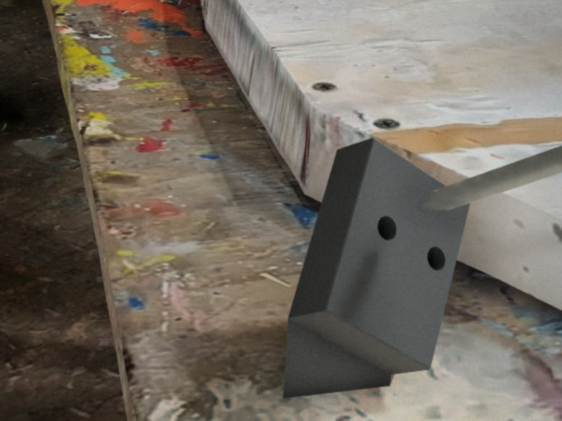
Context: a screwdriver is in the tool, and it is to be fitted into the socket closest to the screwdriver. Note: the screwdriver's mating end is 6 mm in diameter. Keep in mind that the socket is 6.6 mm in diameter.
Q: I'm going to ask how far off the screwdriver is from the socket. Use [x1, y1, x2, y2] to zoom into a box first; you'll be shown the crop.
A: [320, 100, 510, 290]
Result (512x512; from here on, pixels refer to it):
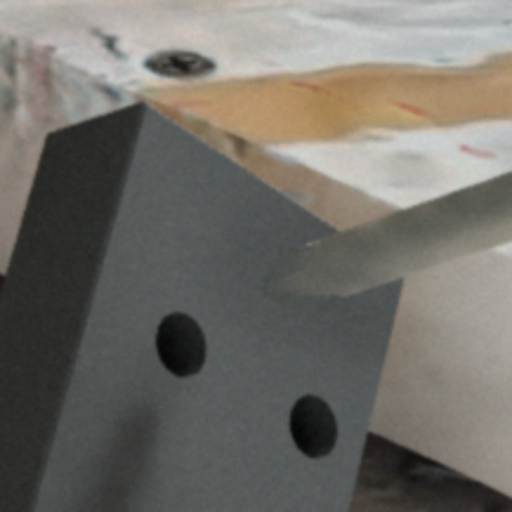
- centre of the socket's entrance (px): [181, 344]
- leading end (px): [269, 289]
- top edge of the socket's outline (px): [172, 312]
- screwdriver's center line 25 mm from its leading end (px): [439, 231]
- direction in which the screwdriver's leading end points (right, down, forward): [-0.54, 0.21, 0.82]
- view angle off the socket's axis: 42.8°
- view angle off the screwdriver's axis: 40.7°
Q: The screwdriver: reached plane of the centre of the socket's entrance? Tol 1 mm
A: no
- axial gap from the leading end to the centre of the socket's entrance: 12 mm
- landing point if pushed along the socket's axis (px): [189, 310]
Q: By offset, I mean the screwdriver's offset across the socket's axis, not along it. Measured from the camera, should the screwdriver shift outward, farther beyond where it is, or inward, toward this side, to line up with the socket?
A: Inward
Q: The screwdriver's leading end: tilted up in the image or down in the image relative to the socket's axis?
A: down
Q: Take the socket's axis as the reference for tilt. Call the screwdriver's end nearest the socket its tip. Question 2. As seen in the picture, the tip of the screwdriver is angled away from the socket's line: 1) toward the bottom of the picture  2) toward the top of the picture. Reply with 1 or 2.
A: 1
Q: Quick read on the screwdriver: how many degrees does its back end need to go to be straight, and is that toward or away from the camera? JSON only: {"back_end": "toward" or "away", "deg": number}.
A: {"back_end": "away", "deg": 3.7}
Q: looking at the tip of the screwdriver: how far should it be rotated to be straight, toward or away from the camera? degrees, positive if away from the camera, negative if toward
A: -3.7°
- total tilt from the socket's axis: 4.5°
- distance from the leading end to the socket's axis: 4 mm
